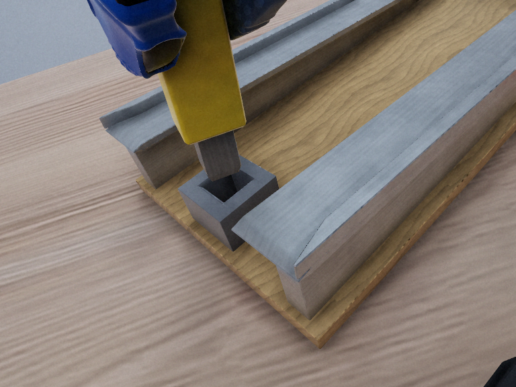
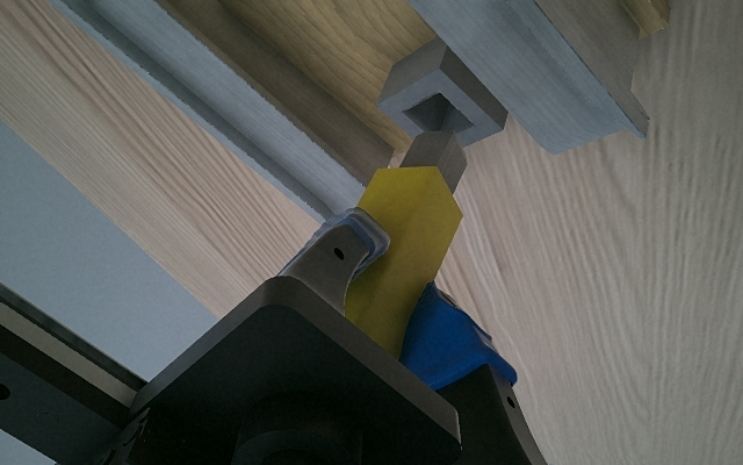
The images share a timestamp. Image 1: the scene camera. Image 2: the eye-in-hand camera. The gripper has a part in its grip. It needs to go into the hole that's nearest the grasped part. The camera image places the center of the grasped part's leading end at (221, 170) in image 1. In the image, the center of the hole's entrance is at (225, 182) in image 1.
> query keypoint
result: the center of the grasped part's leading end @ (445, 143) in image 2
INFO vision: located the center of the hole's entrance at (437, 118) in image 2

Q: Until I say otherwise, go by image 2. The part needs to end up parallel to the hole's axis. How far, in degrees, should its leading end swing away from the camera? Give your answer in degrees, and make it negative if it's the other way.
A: -2
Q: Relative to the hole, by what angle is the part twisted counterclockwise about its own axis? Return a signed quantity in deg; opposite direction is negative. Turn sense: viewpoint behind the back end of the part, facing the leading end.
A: -19
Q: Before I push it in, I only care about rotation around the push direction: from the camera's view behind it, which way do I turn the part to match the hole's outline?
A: Counterclockwise
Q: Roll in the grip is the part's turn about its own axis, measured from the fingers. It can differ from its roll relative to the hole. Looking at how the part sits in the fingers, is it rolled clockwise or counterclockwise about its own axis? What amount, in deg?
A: clockwise, 22°
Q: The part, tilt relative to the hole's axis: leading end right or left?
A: right
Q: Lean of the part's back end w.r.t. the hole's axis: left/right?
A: left
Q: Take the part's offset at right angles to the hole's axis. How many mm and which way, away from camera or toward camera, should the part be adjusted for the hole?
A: 3.1 mm away from the camera.
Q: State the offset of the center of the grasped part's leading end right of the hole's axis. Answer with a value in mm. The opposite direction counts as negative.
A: 4.4
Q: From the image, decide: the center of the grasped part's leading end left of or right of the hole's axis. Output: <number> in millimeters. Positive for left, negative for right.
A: -4.4
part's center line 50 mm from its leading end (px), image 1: (181, 21)
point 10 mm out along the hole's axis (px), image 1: (218, 162)
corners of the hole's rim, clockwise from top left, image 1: (199, 185), (228, 163), (252, 178), (222, 202)
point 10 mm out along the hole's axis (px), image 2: (429, 143)
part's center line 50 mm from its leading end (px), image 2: (373, 283)
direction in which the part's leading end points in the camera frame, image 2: [0.41, -0.76, 0.51]
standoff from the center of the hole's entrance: 10.5 mm
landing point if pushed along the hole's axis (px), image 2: (454, 116)
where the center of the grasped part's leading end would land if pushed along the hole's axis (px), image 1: (229, 190)
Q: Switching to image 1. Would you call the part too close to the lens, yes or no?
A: Yes
